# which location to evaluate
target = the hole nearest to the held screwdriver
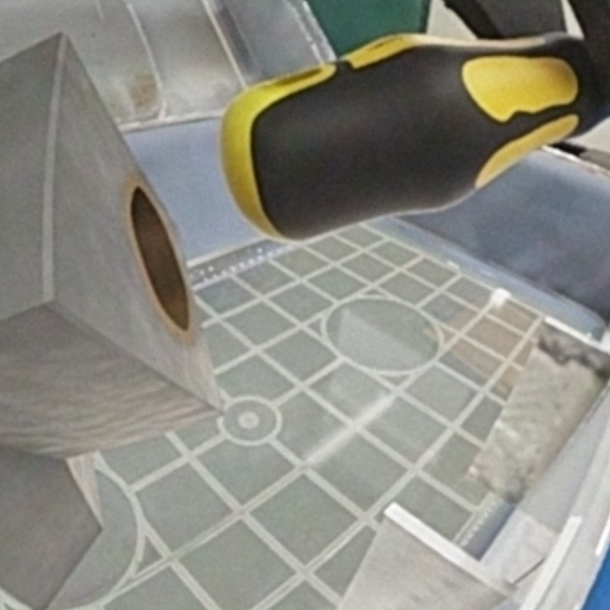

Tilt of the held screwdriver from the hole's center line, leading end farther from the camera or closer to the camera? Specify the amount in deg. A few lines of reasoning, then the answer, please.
Leading end at (225, 180)
50 mm back along its center line: (511, 97)
If it were straight, that would be at (510, 95)
The difference has a component of 0.7 px closer to the camera
At about 3.18 px/mm, that's 0.7 / 3.18 = 0.2 mm
Its back end leans asin(0.2 / 50) = 0° that way
=> 0°
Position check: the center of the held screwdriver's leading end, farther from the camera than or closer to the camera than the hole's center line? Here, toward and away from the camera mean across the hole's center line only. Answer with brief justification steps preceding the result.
Leading end at (225, 180), hole at (161, 258)
Gap along the axis ≈ 15.6 mm
Pushed straight in, it lands at (129, 215)
Its miss has a component of 16.7 px closer to the camera
Scale that way ≈ 1.48 px/mm
Offset = 16.7 / 1.48 = 11.3 mm
=> closer
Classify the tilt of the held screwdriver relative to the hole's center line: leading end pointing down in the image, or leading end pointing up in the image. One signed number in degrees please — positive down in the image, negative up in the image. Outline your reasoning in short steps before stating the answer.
Leading end at (225, 180)
50 mm back along its center line: (511, 97)
If it were straight, that would be at (510, 95)
The difference has a component of 2.2 px down in the image
At about 5.76 px/mm, that's 2.2 / 5.76 = 0.4 mm
Its back end leans asin(0.4 / 50) = 0° that way
=> 0
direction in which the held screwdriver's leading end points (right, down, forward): [-0.94, 0.32, -0.09]
